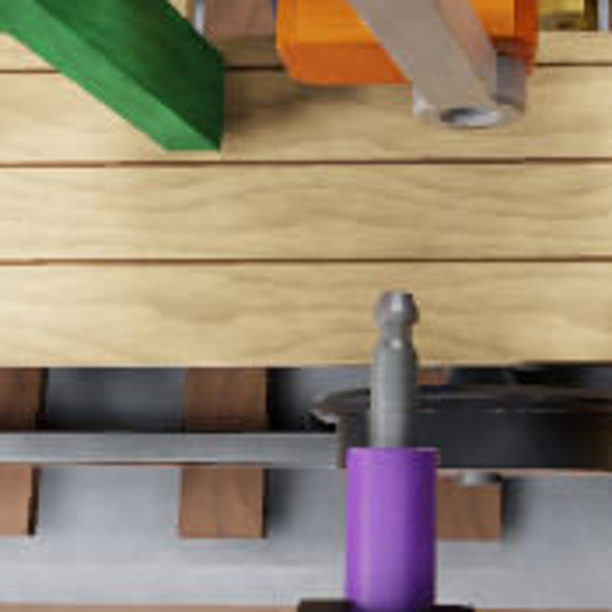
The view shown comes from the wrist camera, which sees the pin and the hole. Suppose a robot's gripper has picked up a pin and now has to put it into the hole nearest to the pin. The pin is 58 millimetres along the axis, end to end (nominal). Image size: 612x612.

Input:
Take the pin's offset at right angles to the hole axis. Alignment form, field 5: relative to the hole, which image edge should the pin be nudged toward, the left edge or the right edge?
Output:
Right edge
